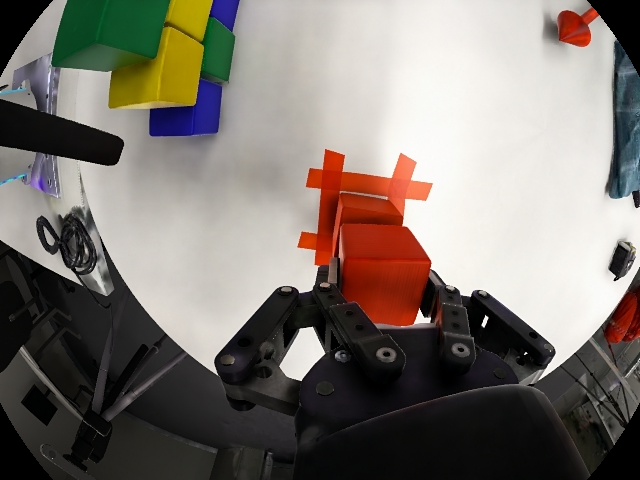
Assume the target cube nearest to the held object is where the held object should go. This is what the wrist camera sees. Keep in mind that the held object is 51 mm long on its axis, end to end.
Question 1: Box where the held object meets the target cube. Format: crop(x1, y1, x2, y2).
crop(300, 180, 450, 330)
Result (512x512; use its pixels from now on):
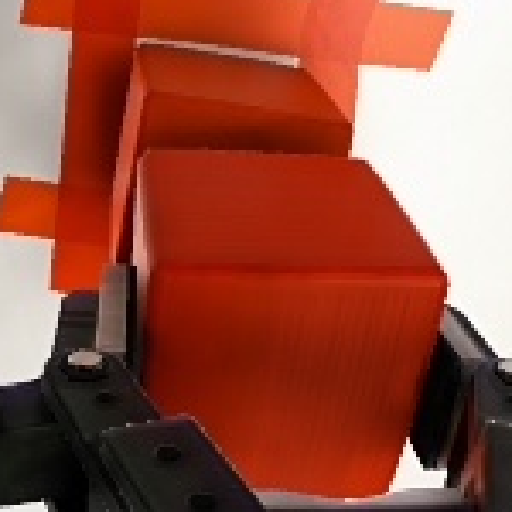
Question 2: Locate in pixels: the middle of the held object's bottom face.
(246, 257)
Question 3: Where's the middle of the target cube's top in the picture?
(232, 209)
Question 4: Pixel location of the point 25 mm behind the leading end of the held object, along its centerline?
(262, 319)
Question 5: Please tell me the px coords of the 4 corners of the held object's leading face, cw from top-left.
(138, 144), (373, 155), (336, 353), (127, 349)
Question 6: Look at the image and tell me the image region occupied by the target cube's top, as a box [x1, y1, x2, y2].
[110, 90, 359, 313]
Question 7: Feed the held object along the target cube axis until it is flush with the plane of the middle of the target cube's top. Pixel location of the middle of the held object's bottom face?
(238, 230)
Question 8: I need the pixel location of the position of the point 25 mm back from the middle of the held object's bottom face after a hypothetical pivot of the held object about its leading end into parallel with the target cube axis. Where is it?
(263, 318)
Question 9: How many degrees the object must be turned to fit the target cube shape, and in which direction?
6.6° clockwise
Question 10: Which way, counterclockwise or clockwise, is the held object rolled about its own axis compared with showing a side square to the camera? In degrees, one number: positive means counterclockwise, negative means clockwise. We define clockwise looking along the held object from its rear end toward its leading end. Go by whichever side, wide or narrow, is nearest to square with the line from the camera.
-19.8
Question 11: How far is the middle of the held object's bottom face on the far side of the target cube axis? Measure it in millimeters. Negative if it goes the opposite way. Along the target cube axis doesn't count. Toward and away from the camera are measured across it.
5.6
